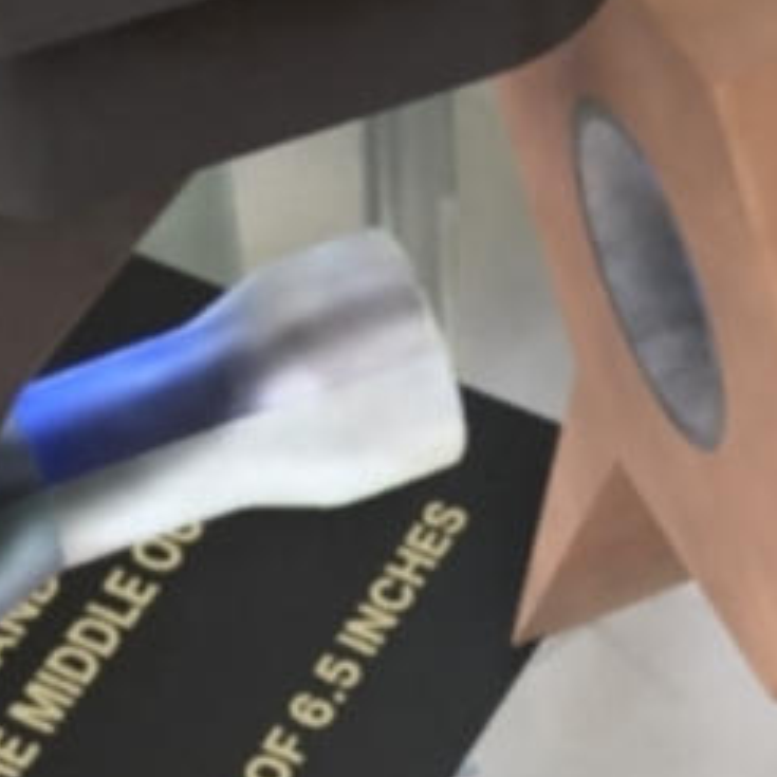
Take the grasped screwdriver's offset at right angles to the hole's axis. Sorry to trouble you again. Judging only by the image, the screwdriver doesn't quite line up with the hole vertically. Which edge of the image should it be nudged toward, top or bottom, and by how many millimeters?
Bottom, 1 mm

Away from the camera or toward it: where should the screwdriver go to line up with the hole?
Away from it
